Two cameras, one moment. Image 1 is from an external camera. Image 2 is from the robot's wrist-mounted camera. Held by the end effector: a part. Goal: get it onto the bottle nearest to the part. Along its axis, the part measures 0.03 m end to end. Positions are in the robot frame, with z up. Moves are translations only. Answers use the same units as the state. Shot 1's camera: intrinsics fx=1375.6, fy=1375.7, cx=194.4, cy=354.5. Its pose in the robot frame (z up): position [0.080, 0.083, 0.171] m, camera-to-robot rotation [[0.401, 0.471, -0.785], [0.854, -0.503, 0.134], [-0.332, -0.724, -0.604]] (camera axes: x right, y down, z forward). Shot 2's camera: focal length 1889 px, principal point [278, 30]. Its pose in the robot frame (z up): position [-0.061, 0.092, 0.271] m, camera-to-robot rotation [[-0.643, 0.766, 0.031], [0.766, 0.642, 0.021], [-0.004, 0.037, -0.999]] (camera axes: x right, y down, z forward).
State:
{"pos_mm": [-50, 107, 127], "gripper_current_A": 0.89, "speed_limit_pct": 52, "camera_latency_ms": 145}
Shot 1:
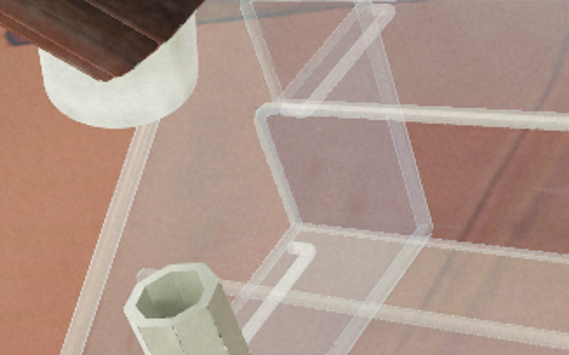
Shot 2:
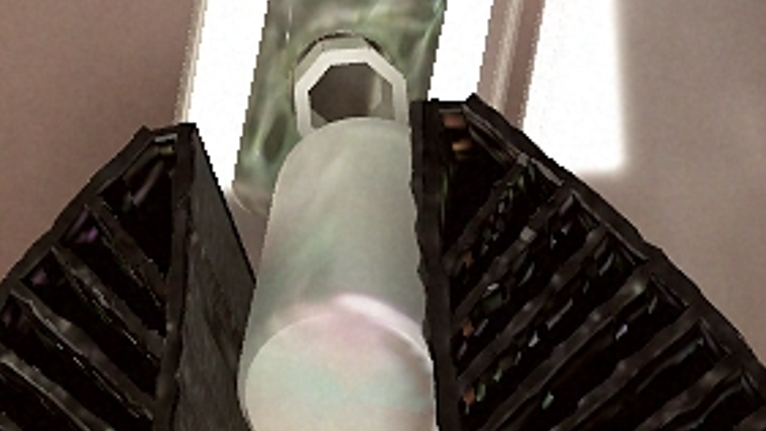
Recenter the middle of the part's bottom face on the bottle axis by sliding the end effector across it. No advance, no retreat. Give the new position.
[-54, 103, 127]
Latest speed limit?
52%
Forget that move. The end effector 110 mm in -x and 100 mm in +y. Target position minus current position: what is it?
[-110, 100, 0]
